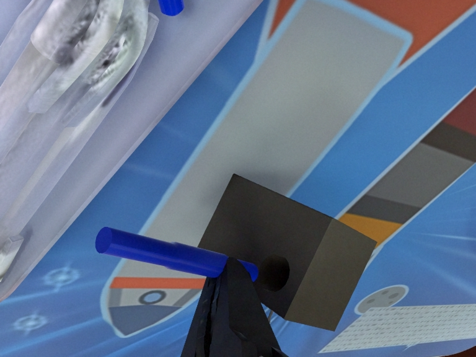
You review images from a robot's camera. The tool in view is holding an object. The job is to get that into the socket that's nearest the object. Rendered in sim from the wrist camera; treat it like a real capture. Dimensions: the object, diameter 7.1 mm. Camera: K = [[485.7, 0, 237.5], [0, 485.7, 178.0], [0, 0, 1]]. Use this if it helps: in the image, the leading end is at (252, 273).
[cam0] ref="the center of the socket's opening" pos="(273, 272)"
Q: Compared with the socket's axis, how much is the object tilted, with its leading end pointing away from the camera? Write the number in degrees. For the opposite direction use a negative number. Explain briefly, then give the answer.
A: If it were straight, the object would be seen about 41° from end-on
It's seen about 38° from end-on
Its rear end leans 41 - 38 = 3° towards the camera, so its leading end points away from the camera
Final answer: 3

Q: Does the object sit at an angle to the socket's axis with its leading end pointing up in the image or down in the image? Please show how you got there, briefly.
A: Leading end at (252, 273)
50 mm back along its center line: (124, 244)
If it were straight, that would be at (122, 231)
The difference has a component of 11.6 px down in the image
At about 4.27 px/mm, that's 11.6 / 4.27 = 2.7 mm
Its rear end leans asin(2.7 / 50) = 3° that way, so its leading end points up in the image
Final answer: up

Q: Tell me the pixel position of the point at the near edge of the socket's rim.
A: (288, 277)

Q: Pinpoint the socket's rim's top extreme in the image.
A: (279, 254)

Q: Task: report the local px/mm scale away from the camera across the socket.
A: 2.4

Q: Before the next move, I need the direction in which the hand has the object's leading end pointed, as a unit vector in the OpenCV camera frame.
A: [0.63, 0.28, 0.73]

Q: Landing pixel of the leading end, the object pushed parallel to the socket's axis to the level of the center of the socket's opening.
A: (272, 279)

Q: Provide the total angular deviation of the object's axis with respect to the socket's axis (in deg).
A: 4 deg
